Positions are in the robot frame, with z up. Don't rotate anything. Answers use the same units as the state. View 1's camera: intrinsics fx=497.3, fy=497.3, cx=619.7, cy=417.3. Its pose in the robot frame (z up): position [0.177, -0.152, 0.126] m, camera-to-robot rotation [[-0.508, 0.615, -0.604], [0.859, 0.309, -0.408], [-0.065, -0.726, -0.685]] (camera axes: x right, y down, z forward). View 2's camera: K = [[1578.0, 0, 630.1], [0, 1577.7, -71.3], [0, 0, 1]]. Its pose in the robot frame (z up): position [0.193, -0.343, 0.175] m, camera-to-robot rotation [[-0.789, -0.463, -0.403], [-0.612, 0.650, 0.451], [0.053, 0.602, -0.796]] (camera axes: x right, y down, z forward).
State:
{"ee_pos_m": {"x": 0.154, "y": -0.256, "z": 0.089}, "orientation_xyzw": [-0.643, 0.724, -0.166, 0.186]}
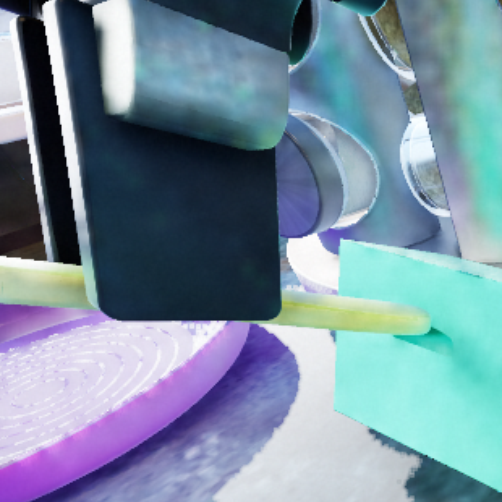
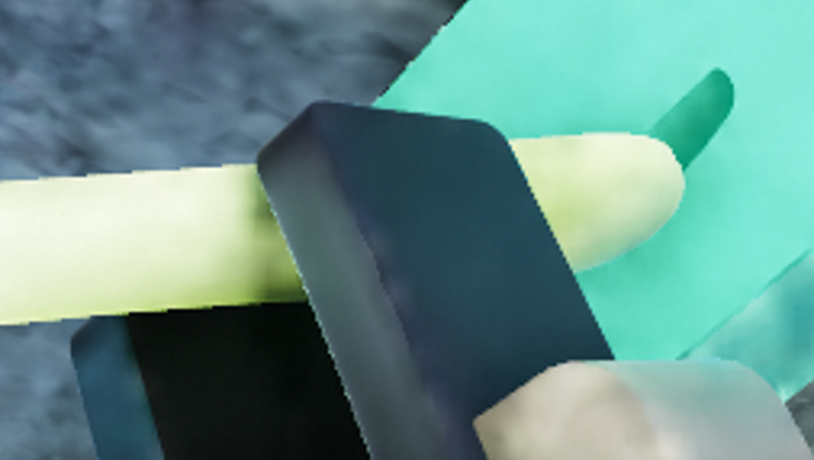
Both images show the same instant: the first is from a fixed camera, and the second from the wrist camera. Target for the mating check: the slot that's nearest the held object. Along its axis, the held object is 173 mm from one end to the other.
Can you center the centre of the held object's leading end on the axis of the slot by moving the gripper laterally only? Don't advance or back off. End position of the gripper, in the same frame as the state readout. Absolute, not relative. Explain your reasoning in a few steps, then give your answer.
Now at {"x": 0.154, "y": -0.256, "z": 0.089}
Move by {"x": 0.003, "y": -0.003, "z": -0.004}
x: 0.154 + 0.003 = 0.157
y: -0.256 - 0.003 = -0.259
z: 0.089 - 0.004 = 0.085
=> {"x": 0.157, "y": -0.259, "z": 0.085}
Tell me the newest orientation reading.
[-0.643, 0.724, -0.166, 0.186]
